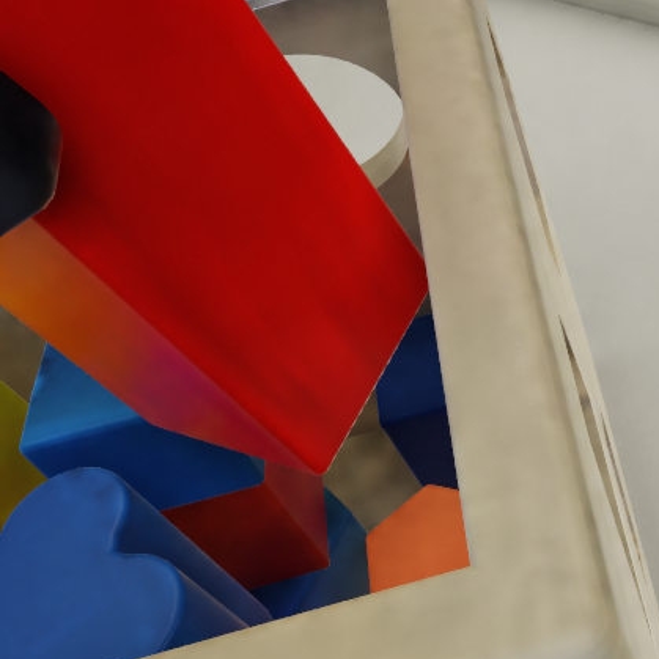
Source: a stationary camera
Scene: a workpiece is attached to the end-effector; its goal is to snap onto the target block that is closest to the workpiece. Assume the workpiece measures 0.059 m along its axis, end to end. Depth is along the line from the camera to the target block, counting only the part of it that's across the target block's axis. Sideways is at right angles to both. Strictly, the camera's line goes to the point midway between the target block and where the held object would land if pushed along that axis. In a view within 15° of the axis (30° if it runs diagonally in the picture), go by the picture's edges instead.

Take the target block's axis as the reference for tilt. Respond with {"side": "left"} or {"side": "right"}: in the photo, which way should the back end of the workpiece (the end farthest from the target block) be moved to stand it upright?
{"side": "right"}
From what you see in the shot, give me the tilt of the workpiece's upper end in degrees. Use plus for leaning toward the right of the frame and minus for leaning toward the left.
-6.7°
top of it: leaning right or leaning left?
left
